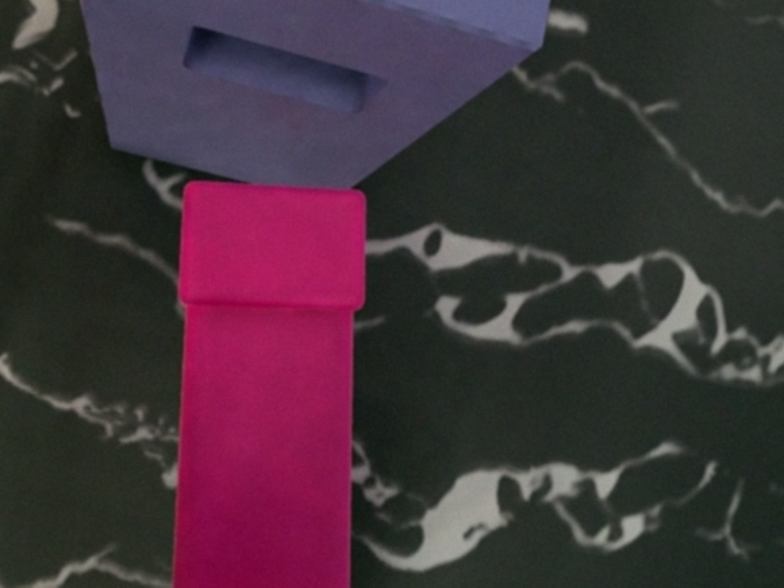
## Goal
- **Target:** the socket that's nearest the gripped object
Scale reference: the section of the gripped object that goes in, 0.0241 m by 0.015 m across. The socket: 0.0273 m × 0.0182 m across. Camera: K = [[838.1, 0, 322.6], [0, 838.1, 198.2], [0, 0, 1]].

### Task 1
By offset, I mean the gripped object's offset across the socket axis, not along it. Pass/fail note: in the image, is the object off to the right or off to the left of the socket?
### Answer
Off to the right
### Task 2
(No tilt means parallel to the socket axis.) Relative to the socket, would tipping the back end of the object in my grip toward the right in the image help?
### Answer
No
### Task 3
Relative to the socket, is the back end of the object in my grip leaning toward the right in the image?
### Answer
Yes
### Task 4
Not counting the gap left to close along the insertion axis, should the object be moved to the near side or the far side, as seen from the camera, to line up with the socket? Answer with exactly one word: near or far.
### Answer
near
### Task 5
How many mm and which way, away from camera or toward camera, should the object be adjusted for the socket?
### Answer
2.4 mm toward the camera.
